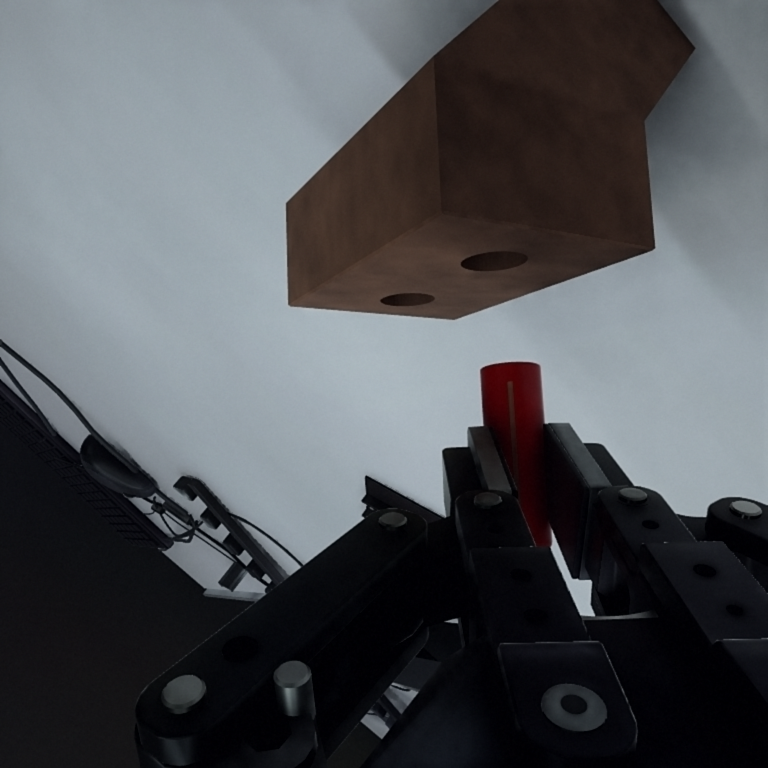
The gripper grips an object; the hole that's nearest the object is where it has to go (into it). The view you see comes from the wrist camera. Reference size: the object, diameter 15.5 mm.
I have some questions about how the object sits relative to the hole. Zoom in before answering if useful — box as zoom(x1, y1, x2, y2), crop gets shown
zoom(320, 150, 650, 480)
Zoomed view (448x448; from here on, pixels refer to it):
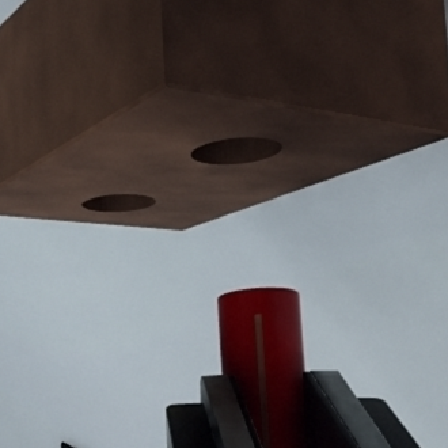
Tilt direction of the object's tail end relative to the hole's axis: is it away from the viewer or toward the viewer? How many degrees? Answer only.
Toward, 3 degrees
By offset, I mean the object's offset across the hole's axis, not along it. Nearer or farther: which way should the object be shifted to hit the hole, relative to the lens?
Nearer
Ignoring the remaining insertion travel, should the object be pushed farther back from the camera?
No.
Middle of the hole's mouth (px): [236, 151]
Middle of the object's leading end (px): [257, 295]
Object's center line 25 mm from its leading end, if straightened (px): [265, 427]
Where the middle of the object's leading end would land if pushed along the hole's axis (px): [250, 165]
